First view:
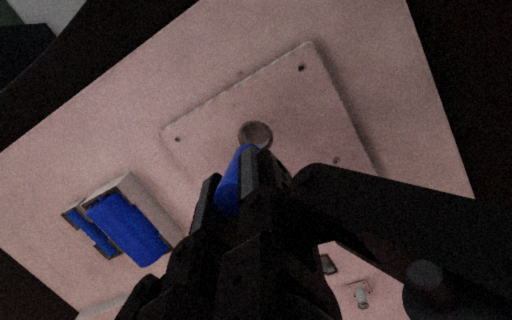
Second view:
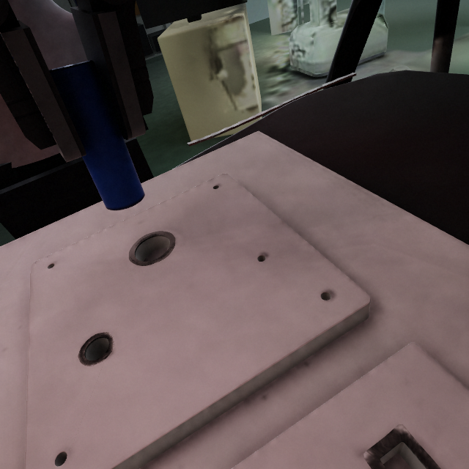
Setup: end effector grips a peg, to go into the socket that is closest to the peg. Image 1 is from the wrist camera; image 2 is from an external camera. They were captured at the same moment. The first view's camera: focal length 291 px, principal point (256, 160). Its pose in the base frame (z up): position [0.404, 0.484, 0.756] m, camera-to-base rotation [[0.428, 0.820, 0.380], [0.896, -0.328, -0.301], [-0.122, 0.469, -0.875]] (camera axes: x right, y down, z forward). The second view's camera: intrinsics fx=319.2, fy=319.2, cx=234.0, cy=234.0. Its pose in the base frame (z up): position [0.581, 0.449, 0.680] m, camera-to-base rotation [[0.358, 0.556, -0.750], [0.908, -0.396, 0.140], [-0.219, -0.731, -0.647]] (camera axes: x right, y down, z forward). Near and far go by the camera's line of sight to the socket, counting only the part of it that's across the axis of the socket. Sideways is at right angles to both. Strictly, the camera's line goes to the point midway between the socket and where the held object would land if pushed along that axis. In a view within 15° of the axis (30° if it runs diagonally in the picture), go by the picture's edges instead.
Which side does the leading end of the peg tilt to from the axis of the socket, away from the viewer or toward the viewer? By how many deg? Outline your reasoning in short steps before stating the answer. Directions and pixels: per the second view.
Leading end at (125, 200)
30 mm back along its center line: (94, 126)
If it were straight, that would be at (87, 131)
The difference has a component of 2.4 px away from the viewer
At about 0.86 px/mm, that's 2.4 / 0.86 = 2.8 mm
Its tail end leans asin(2.8 / 30) = 5° that way, so its leading end points toward the viewer
Answer: 5 degrees toward

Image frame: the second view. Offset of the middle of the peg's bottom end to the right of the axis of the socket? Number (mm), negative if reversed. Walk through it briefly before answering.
Leading end at (125, 200), socket at (152, 247)
Gap along the axis ≈ 26.7 mm
Pushed straight in, it lands at (151, 247)
Its miss has a component of 0.7 px to the left
Scale that way ≈ 2.25 px/mm
Offset = 0.7 / 2.25 = 0.3 mm
Answer: -0.3

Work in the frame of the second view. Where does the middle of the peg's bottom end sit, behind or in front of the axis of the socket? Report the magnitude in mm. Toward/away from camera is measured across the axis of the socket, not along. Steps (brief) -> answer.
The second view: leading end at (125, 200), socket at (152, 247)
The first view: leading end at (248, 157), socket at (255, 137)
Let g be the gap along the axis, d the offset away from the second view's camera, and s the offset to the right in the second view
s ≈ -0.3 mm
In the second view it looks 21.6 mm out along the axis: 0.8 g + 0.6 d = 21.6
In the first view it looks 11.2 mm out along the axis: 0.42 g - 0.6 d - 0.68 s = 11.2
Solving: g = 26.7 mm, d = 0.4 mm
Answer: 0.4 mm behind

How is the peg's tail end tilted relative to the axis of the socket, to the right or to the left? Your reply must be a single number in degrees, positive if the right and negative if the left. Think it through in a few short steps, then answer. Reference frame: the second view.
Leading end at (125, 200)
30 mm back along its center line: (94, 126)
If it were straight, that would be at (87, 131)
The difference has a component of 8.2 px to the right
At about 2.98 px/mm, that's 8.2 / 2.98 = 2.8 mm
Its tail end leans asin(2.8 / 30) = 5° that way, so its leading end points to the left
Answer: 5

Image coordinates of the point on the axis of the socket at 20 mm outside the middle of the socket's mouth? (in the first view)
(251, 151)

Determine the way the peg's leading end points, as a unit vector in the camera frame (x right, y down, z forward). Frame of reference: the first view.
[0.10, -0.35, 0.93]

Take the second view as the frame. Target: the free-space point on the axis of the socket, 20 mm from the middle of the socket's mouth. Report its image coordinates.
(133, 213)

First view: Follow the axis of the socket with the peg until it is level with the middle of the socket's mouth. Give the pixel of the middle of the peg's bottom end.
(254, 137)
